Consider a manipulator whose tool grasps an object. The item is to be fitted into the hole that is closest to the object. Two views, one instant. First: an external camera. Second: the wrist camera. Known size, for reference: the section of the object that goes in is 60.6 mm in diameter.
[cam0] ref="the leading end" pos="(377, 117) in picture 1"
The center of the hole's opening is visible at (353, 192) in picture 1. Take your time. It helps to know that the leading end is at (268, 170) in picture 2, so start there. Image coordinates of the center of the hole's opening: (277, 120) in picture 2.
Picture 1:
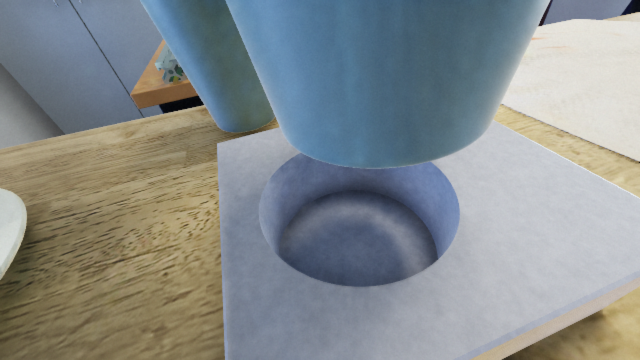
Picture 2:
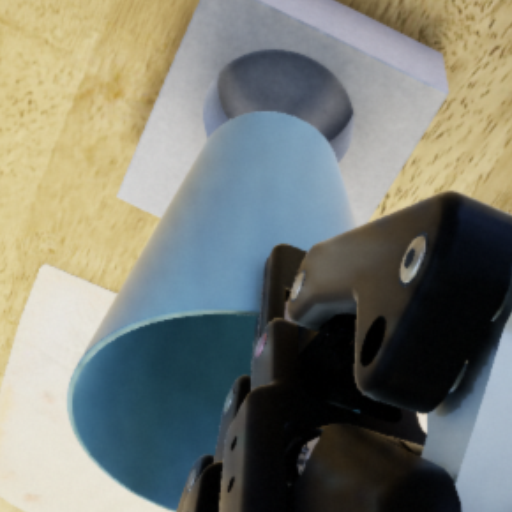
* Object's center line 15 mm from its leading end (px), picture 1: (377, 59)
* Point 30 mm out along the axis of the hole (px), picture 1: (351, 104)
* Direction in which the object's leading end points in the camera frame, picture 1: [0.15, 0.79, 0.60]
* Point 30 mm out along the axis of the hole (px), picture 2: (266, 157)
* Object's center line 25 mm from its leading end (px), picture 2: (264, 207)
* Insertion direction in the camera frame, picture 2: [0.10, -0.40, 0.91]
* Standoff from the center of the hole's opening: 22.4 mm
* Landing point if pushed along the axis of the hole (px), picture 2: (276, 142)
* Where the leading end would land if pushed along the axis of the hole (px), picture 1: (374, 177)
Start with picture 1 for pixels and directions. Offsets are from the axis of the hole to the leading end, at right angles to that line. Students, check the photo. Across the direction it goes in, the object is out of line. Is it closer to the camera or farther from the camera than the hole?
Farther
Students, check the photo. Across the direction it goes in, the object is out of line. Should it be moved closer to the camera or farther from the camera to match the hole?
Closer
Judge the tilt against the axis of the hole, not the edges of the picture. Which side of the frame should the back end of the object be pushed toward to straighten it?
Right
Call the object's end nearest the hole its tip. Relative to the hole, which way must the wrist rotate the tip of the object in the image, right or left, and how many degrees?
Left, 3 degrees
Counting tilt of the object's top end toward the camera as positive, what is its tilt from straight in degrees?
-4°
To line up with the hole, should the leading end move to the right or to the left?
Left
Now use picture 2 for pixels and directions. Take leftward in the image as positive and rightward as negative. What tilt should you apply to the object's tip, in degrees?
-5°
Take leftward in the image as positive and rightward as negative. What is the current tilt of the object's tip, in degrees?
5°
